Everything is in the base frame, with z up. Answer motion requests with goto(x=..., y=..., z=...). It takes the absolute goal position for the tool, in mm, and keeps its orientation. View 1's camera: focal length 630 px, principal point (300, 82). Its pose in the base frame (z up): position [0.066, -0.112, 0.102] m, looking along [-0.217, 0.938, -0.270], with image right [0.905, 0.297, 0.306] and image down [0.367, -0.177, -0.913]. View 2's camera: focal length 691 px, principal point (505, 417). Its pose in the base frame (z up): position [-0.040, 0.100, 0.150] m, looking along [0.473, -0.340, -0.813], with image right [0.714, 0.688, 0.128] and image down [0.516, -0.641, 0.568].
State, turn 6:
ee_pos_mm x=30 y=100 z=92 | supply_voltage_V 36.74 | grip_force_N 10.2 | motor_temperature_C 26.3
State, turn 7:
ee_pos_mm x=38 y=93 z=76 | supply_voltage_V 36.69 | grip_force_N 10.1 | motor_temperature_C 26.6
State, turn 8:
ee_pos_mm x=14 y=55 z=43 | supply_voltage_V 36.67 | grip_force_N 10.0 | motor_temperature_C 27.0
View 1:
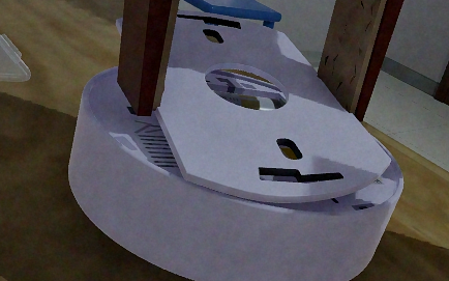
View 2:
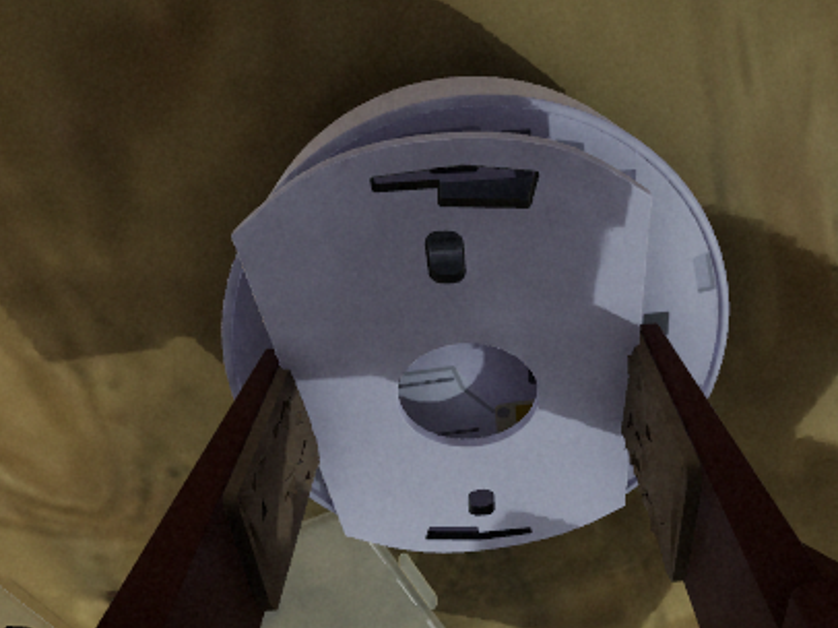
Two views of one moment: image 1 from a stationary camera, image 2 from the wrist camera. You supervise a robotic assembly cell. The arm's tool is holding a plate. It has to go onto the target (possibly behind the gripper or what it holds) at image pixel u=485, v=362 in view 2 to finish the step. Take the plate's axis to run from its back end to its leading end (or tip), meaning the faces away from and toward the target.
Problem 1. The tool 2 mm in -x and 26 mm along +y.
goto(x=12, y=81, z=43)

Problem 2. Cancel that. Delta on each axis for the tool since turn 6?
x=-16 y=-45 z=-49

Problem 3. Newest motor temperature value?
27.0 C
